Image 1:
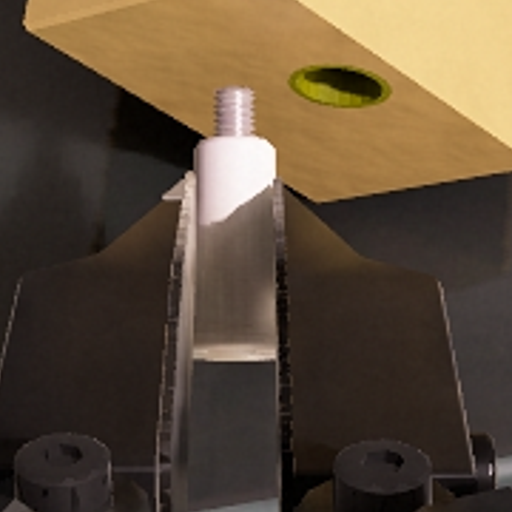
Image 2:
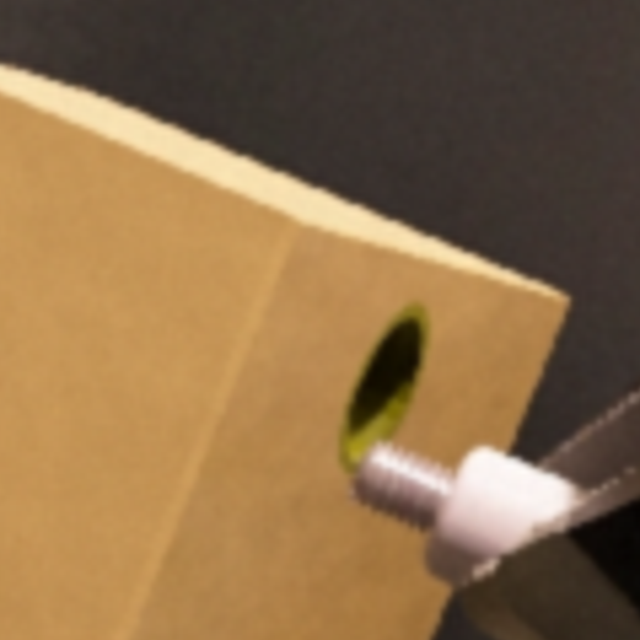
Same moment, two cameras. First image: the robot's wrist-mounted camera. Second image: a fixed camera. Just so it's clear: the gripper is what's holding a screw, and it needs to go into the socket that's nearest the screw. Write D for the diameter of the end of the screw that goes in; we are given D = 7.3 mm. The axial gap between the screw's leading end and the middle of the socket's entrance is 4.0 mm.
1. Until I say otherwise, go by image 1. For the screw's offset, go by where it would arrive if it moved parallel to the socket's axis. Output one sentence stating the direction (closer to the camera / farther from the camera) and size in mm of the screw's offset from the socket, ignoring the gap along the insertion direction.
The screw is 5.7 mm closer to the camera.

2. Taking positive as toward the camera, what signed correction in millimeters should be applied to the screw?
-5.7 mm

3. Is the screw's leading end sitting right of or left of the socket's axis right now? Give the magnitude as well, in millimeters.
9.5 mm left

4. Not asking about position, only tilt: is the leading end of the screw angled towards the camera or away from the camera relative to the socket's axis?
towards

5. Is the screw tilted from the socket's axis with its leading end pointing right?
no
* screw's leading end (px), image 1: [234, 88]
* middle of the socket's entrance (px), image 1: [339, 86]
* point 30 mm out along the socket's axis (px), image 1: [306, 404]
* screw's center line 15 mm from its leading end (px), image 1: [233, 255]
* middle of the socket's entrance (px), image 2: [384, 388]
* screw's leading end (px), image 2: [358, 467]
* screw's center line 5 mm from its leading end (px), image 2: [447, 506]
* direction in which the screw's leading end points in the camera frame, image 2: [-0.91, -0.40, 0.14]
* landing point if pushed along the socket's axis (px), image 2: [291, 437]
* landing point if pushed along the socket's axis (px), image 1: [239, 48]
